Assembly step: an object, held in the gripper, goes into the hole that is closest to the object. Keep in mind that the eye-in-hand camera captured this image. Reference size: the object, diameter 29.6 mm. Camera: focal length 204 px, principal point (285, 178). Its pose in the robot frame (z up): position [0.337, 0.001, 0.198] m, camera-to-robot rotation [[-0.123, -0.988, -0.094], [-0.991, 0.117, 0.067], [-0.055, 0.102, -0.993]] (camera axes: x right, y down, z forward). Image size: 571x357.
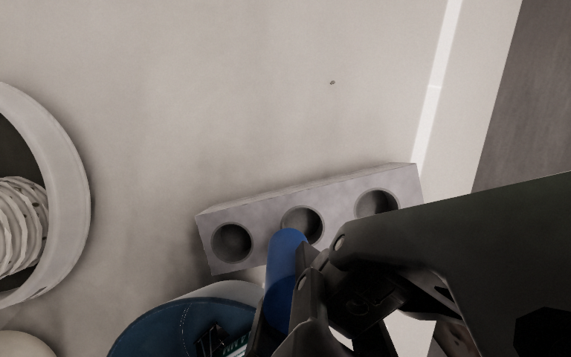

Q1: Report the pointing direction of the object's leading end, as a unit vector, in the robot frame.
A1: [0.01, 0.10, -0.99]

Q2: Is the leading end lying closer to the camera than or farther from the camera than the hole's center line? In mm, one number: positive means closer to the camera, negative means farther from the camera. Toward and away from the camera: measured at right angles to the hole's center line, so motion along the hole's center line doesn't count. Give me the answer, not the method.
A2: -10.8

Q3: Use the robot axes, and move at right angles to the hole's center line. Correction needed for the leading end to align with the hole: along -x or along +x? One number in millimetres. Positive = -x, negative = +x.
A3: -9.3

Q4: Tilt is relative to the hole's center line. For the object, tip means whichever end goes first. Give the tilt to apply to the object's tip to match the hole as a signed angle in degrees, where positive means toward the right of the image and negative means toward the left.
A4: +6°

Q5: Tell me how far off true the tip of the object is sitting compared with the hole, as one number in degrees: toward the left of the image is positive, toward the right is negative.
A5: 6°

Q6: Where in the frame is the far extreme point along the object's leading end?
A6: (288, 266)

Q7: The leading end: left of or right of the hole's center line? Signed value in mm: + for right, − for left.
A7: -10.5

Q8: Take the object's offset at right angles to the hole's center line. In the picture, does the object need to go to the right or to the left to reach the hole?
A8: It needs to go to the right.

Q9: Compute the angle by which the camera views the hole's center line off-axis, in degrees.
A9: 19°

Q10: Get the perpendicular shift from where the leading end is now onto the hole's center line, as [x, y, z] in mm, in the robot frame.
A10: [9.3, -11.9, 0.0]

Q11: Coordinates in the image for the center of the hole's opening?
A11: (302, 227)

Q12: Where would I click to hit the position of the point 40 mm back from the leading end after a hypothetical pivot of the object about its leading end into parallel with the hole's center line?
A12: (285, 279)

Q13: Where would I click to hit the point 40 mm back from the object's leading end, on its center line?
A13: (292, 279)

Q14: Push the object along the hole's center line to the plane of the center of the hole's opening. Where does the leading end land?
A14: (288, 240)

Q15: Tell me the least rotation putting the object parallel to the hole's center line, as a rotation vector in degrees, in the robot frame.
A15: [-6, 1, 0]

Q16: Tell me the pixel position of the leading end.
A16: (288, 247)

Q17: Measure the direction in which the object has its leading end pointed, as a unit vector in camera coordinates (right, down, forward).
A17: [-0.05, -0.10, 0.99]

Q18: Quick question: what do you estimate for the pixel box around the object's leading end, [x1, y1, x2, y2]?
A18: [268, 227, 308, 266]

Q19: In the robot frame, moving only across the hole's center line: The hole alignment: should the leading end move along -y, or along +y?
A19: -y
